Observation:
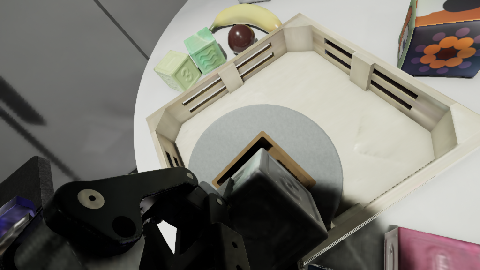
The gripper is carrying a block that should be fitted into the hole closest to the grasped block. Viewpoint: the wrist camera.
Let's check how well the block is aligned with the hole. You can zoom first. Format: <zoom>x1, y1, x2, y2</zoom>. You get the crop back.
<zoom>170, 80, 340, 250</zoom>
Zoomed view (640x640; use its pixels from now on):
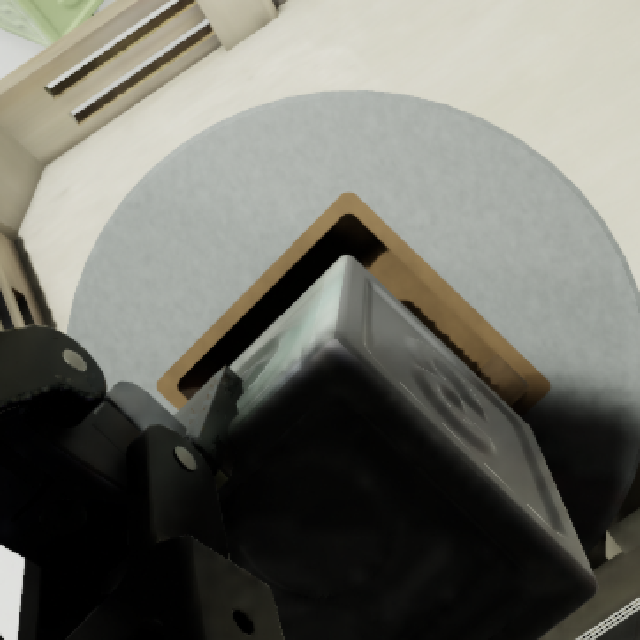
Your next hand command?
Tilt the block's back end 2° to the right and 2° nearer to the camera, pivoting on its leading end. Move the block 5 mm nearer to the camera. Then guide it straight in.
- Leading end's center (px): (347, 424)
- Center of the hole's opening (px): (348, 386)
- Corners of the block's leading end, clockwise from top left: (173, 420), (347, 249), (533, 428), (348, 587)
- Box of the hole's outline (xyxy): [173, 209, 531, 553]
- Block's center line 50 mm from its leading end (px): (337, 565)
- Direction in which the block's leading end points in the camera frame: [0.13, -0.17, 0.98]
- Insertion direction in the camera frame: [0.09, -0.13, 0.99]
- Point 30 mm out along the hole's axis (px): (350, 441)
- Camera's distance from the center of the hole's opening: 18.7 cm
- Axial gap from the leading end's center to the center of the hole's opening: 10 mm
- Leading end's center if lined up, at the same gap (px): (349, 402)
